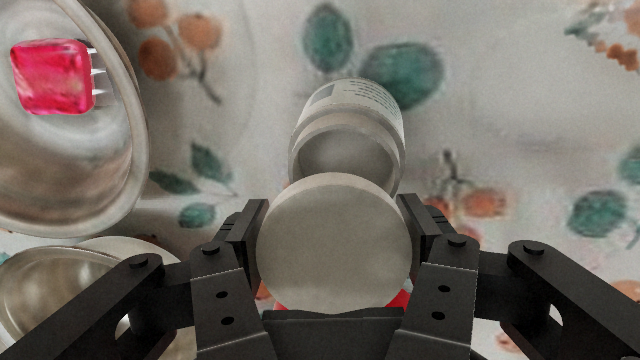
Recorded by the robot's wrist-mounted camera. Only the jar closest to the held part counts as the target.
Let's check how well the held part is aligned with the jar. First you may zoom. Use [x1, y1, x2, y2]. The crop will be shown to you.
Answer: [130, 30, 460, 360]
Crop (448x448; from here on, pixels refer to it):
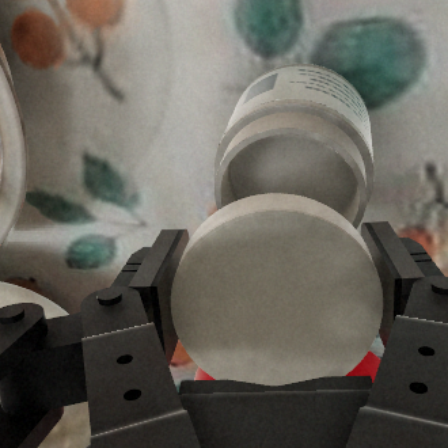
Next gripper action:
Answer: Swing the held part's tail end 4 deg left and 13 deg away from the camera, pivoting on its leading end. Shift the held part 0.014 m toward the camera. Then slide it straight on.
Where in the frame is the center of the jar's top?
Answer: [289, 198]
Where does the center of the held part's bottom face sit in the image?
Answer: [276, 286]
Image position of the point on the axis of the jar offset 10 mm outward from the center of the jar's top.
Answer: [285, 217]
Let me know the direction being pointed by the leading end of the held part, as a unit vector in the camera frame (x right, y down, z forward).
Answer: [0.03, -0.33, 0.94]
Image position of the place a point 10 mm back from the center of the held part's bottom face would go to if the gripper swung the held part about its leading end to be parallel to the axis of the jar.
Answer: [271, 312]
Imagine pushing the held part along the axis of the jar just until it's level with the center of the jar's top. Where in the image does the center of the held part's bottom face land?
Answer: [284, 237]
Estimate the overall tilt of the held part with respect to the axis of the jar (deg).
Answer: 14 deg
